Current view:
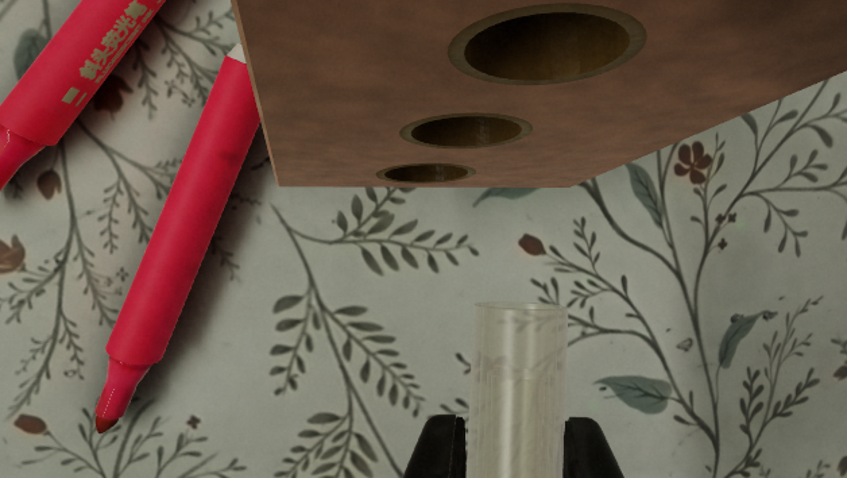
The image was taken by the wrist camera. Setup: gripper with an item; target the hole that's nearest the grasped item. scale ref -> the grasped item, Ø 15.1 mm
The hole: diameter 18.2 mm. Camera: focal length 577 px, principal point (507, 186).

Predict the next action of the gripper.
Swing the item's back end 5° right and 3° toward the camera, pivoting on its leading end. Move the item 7.3 mm left and 2.1 mm toward the camera. Then slide it straight in.

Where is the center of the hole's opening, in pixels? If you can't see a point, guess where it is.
(466, 132)

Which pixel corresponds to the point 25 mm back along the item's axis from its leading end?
(515, 469)

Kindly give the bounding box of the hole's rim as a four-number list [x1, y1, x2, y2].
[410, 116, 521, 146]

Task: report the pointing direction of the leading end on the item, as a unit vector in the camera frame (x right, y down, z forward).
[0.04, -0.99, 0.13]

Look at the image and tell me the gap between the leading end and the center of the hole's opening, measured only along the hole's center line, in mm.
28.4 mm

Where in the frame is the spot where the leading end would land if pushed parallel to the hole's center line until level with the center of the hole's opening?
(510, 133)

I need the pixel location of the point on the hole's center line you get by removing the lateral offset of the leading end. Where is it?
(474, 308)

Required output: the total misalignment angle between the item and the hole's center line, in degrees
6°
